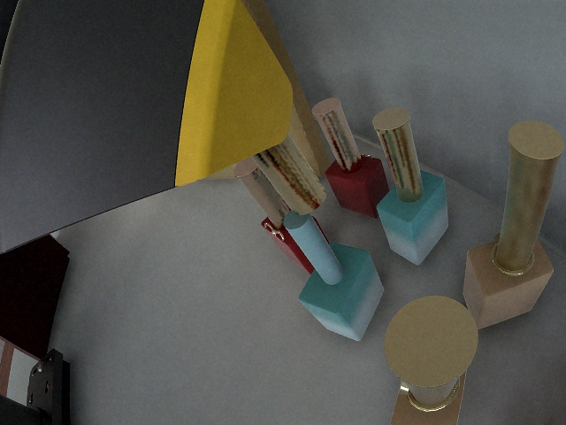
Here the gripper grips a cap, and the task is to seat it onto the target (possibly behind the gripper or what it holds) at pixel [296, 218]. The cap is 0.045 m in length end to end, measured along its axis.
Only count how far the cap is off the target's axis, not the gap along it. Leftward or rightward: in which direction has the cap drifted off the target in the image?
Rightward

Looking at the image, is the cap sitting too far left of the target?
No

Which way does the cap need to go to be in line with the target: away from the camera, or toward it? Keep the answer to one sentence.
It needs to go toward the camera.

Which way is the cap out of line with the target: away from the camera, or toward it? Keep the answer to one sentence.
It is out of line away from the camera.

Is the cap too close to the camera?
No.

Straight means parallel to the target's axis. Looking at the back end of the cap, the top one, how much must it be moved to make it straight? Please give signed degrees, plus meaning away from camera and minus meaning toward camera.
-12°

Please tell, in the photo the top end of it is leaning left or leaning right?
left
